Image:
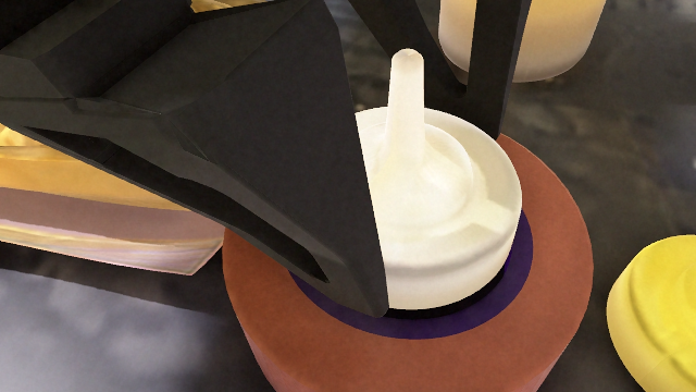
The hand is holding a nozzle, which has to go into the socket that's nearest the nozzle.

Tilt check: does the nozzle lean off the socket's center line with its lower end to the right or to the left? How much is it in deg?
1 degree right

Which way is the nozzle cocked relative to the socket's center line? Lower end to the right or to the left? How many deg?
1 degree right

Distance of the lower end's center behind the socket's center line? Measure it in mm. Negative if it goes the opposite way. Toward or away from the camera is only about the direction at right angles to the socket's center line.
0

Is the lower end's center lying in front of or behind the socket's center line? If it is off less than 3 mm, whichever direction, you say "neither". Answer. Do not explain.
neither

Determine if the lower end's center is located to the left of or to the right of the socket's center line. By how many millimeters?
0 mm

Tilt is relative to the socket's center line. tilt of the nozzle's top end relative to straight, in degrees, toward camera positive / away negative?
+4°

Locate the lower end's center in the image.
(402, 217)

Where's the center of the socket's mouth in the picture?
(402, 226)

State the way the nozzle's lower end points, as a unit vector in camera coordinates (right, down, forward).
[0.07, 0.58, 0.81]

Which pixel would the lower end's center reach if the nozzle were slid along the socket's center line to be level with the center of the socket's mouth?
(402, 227)
